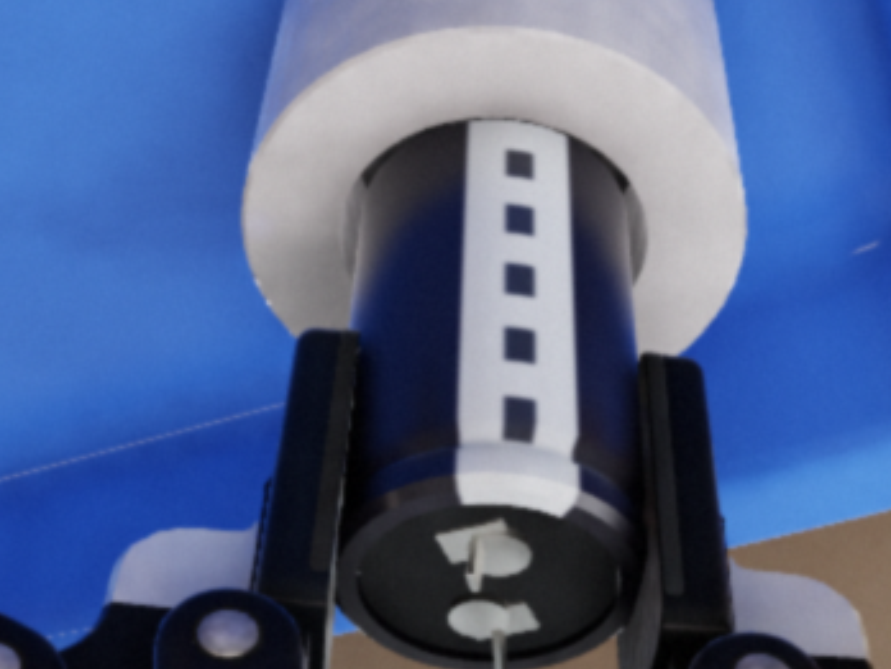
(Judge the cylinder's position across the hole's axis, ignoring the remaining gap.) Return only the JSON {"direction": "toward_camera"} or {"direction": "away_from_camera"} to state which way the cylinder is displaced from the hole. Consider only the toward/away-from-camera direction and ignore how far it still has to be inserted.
{"direction": "toward_camera"}
